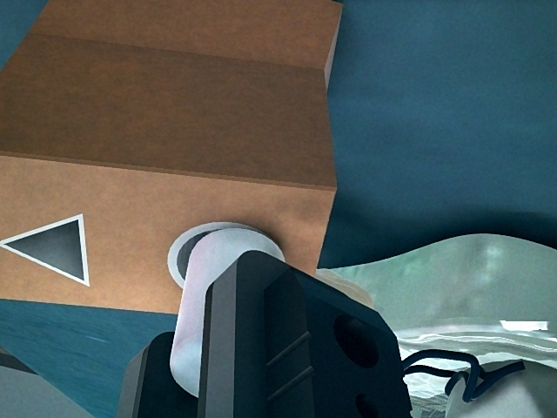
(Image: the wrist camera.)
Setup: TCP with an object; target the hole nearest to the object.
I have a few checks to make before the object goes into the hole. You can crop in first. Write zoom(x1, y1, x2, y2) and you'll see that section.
zoom(140, 150, 350, 360)
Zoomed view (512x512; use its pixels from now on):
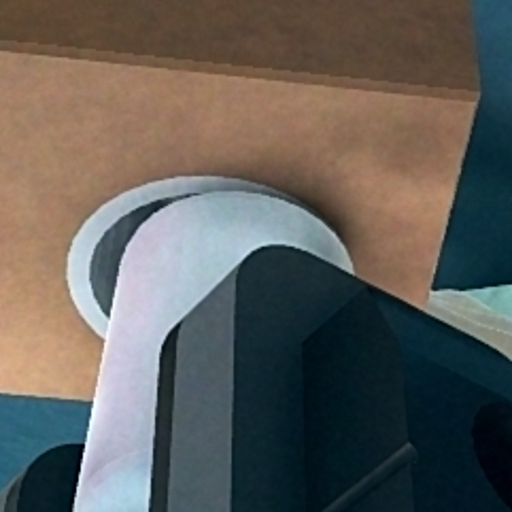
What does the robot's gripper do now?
Move the object 1.7 mm left and 2.2 mm away from the camera. Then guide it straight in.
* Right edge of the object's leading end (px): [354, 278]
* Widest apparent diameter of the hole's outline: 242 px
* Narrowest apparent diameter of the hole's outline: 167 px
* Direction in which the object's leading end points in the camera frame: [0.03, -0.65, 0.76]
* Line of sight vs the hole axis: 46.3 degrees
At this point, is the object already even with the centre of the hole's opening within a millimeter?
Yes
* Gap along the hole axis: 0.7 mm
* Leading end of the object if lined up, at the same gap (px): [210, 289]
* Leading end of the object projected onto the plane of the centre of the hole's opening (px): [239, 260]
